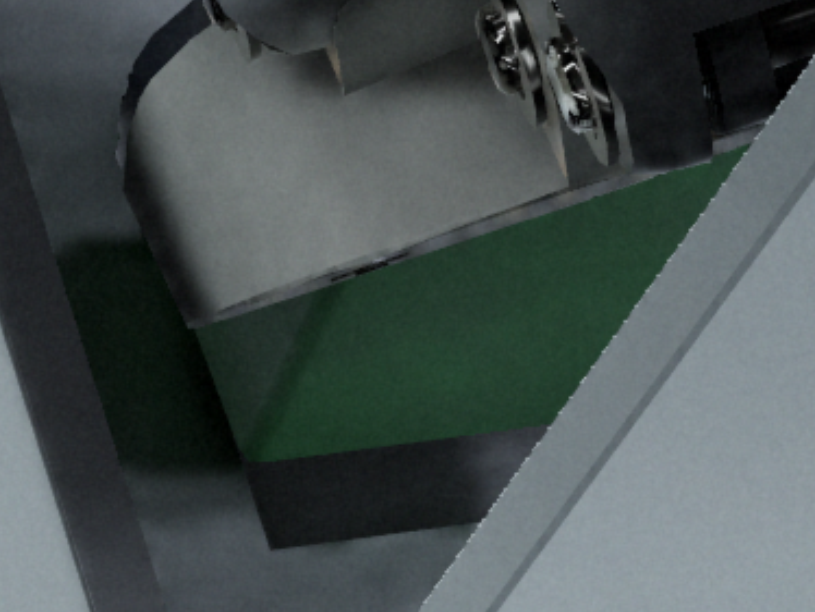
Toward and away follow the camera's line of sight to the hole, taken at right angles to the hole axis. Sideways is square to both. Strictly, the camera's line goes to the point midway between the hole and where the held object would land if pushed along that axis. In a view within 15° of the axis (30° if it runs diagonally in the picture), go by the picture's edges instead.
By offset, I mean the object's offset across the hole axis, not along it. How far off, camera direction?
1.1 mm too far from the camera.
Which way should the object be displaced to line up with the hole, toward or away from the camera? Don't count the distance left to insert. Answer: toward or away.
toward
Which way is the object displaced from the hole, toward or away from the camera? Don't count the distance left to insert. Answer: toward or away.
away
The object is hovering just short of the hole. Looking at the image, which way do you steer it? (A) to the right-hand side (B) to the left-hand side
A
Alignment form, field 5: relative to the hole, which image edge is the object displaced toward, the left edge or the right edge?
Left edge
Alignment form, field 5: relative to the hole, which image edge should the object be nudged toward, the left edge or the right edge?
Right edge
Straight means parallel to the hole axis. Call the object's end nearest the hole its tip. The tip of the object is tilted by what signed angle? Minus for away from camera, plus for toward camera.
+3°
